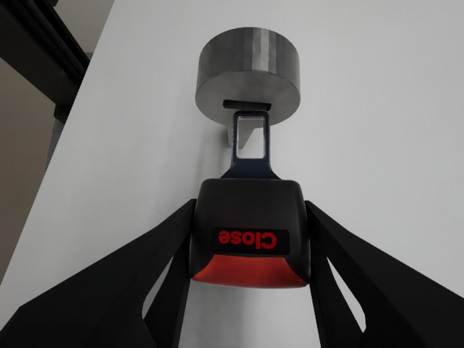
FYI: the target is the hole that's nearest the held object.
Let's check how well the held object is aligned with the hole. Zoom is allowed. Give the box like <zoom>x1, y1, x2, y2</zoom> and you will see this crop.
<zoom>180, 30, 360, 210</zoom>
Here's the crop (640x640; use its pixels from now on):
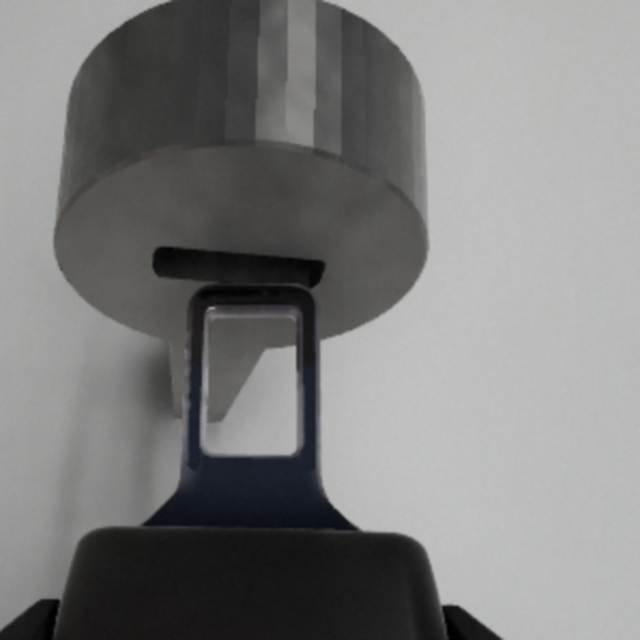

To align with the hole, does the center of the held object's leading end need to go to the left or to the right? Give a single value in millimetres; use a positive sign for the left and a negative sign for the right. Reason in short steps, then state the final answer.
Leading end at (253, 286), hole at (237, 269)
Gap along the axis ≈ 0.9 mm
Pushed straight in, it lands at (254, 281)
Its miss has a component of 16.5 px to the right
Scale that way ≈ 6.61 px/mm
Offset = 16.5 / 6.61 = 2.5 mm
=> 2.5

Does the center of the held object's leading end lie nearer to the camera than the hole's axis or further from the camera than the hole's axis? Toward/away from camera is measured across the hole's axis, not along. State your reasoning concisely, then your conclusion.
Leading end at (253, 286), hole at (237, 269)
Gap along the axis ≈ 0.9 mm
Pushed straight in, it lands at (254, 281)
Its miss has a component of 12.2 px further from the camera
Scale that way ≈ 3.53 px/mm
Offset = 12.2 / 3.53 = 3.5 mm
=> Further

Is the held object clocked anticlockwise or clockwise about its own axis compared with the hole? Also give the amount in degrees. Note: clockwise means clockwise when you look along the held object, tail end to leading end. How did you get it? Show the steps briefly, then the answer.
Across its leading end, its midline runs from (196, 286) to (312, 286)
Matched to the hole, that would run from (196, 281) to (310, 291)
So it's rolled about 8° anticlockwise
=> Anticlockwise, 8 degrees

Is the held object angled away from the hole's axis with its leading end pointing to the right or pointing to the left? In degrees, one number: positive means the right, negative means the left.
-1

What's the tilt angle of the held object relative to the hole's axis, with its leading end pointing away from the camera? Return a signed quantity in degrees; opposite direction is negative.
3

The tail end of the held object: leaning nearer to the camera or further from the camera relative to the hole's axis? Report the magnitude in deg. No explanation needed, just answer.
Nearer, 3 degrees

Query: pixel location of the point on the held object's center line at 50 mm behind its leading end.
(248, 608)

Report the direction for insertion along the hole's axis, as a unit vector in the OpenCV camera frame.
[0.05, -0.96, 0.26]

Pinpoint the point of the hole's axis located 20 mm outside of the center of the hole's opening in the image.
(233, 393)

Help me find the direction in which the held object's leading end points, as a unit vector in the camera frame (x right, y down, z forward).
[0.04, -0.95, 0.31]

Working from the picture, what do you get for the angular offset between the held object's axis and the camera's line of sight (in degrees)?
57 degrees

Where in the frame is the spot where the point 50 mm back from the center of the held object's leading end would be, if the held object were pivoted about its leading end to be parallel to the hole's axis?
(243, 611)
